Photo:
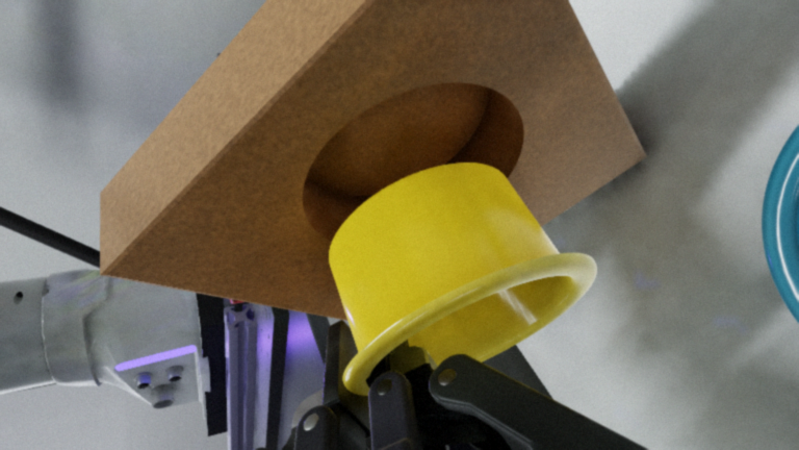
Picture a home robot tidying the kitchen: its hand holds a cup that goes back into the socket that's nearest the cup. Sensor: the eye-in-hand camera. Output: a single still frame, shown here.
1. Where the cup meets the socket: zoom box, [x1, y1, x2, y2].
[150, 20, 580, 450]
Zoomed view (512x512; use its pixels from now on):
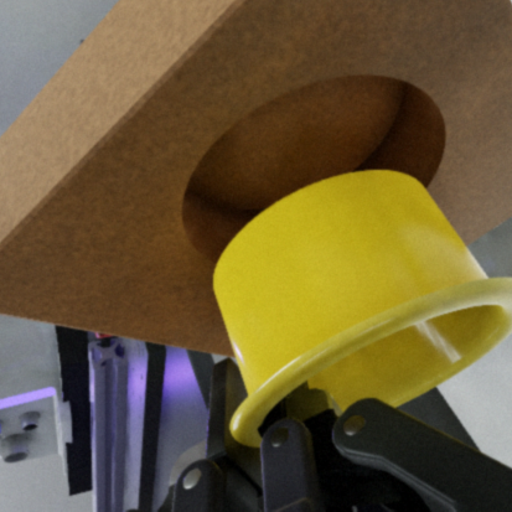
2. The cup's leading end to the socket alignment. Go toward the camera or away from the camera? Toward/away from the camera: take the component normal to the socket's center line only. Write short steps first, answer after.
Leading end at [320, 243], socket at [319, 190]
Gap along the axis ≈ 4.0 mm
Pushed straight in, it lands at [316, 233]
Its miss has a component of 37.7 px away from the camera
Scale that way ≈ 1.91 px/mm
Offset = 37.7 / 1.91 = 19.7 mm
Answer: Toward
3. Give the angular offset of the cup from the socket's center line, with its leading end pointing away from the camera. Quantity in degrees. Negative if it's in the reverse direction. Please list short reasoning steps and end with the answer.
If it were straight, the cup would be seen about 59° from end-on
It's seen about 63° from end-on
Its rear end leans 63 - 59 = 4° away from the camera, so its leading end points toward the camera
Answer: -4
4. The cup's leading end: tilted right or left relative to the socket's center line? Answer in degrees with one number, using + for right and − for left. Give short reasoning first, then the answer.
Leading end at [320, 243]
30 mm back along its center line: [362, 328]
If it were straight, that would be at [358, 327]
The difference has a component of 3.4 px right
At about 3.58 px/mm, that's 3.4 / 3.58 = 0.9 mm
Its rear end leans asin(0.9 / 30) = 2° that way, so its leading end points left
Answer: -2
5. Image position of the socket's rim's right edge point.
[445, 130]
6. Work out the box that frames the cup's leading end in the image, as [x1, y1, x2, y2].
[213, 166, 421, 304]
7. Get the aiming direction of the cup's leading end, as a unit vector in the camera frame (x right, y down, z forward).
[-0.38, -0.79, 0.48]
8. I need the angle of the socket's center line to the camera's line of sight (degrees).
54
